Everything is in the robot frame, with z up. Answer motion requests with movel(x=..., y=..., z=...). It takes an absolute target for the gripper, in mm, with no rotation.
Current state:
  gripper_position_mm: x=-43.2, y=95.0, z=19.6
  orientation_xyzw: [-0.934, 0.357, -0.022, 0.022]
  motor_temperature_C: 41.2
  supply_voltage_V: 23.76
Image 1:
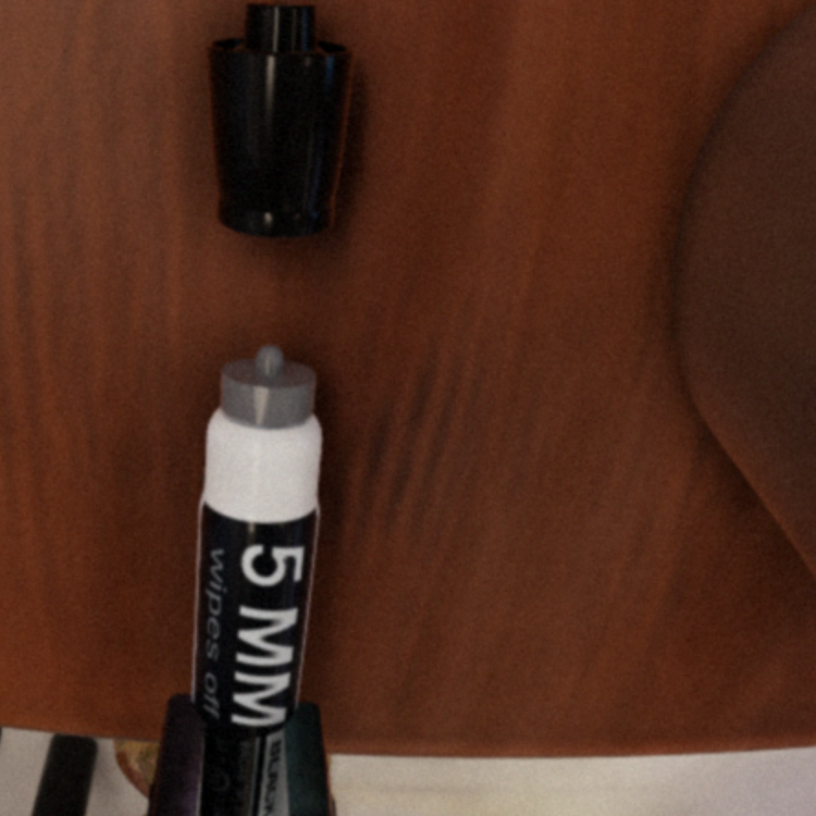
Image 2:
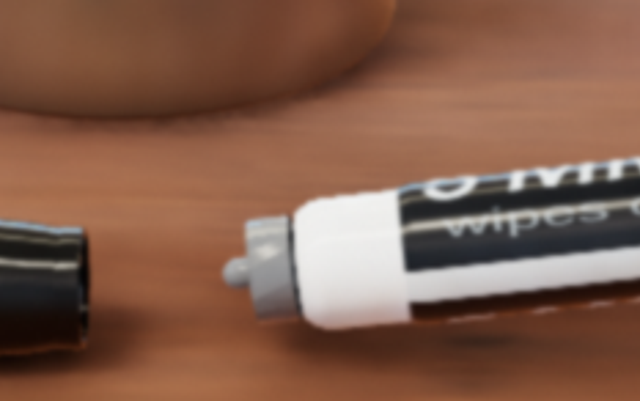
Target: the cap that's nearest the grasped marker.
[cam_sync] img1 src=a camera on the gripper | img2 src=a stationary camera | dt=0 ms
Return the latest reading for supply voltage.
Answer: 23.76 V

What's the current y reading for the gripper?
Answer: 95.0 mm
